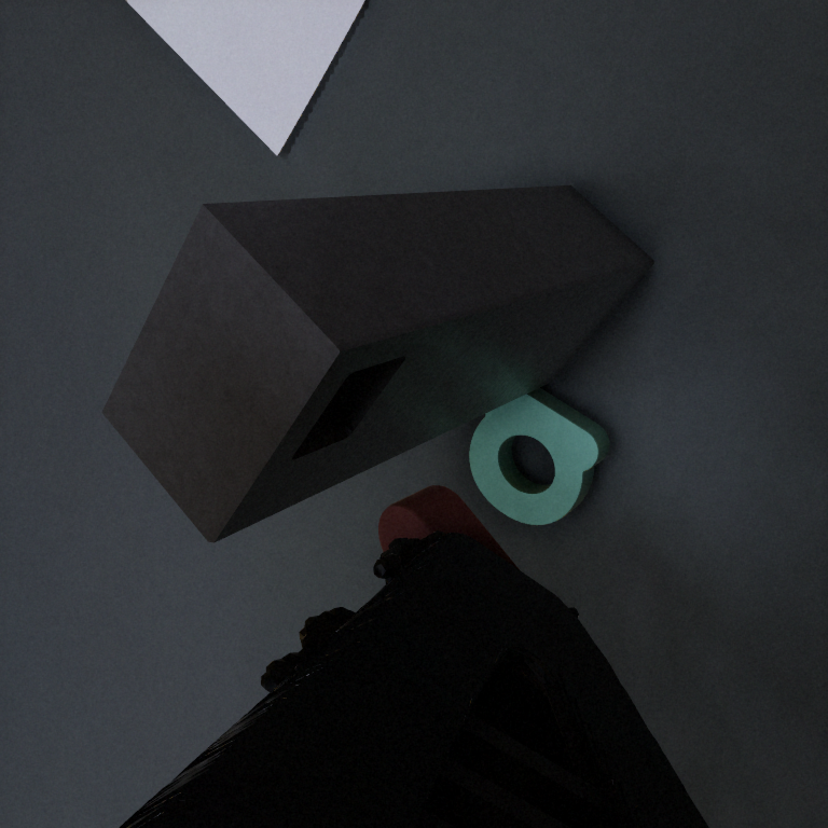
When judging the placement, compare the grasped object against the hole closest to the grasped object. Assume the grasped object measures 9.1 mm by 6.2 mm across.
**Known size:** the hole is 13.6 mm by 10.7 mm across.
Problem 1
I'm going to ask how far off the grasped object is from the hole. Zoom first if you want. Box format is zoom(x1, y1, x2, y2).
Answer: zoom(180, 300, 460, 580)
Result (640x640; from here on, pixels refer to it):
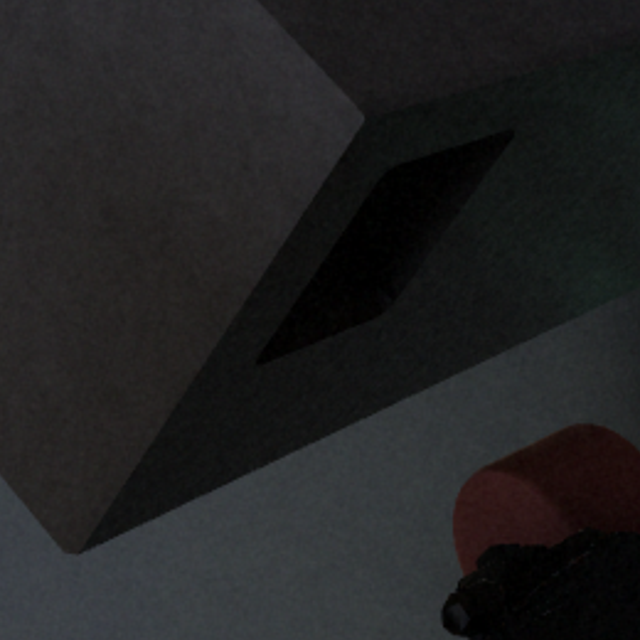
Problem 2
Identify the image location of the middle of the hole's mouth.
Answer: (386, 247)
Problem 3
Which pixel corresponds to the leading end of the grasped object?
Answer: (507, 462)
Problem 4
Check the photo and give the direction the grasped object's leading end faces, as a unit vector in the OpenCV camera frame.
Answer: [-0.60, -0.72, 0.35]
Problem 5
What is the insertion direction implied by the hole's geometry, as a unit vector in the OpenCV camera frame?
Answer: [-0.67, -0.70, 0.25]
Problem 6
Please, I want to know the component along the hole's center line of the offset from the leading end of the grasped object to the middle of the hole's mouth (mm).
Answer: 12
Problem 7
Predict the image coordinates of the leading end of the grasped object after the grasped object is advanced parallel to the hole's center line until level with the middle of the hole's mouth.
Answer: (345, 284)
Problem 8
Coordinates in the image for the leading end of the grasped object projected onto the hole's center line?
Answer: (549, 424)
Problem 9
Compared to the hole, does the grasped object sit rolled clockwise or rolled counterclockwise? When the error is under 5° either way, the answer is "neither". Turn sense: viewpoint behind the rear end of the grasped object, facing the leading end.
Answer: Counterclockwise
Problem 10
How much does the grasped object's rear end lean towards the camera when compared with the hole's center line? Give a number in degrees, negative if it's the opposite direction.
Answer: 6
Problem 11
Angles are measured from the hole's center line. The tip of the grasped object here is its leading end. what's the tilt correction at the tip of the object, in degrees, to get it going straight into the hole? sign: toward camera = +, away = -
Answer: +6°
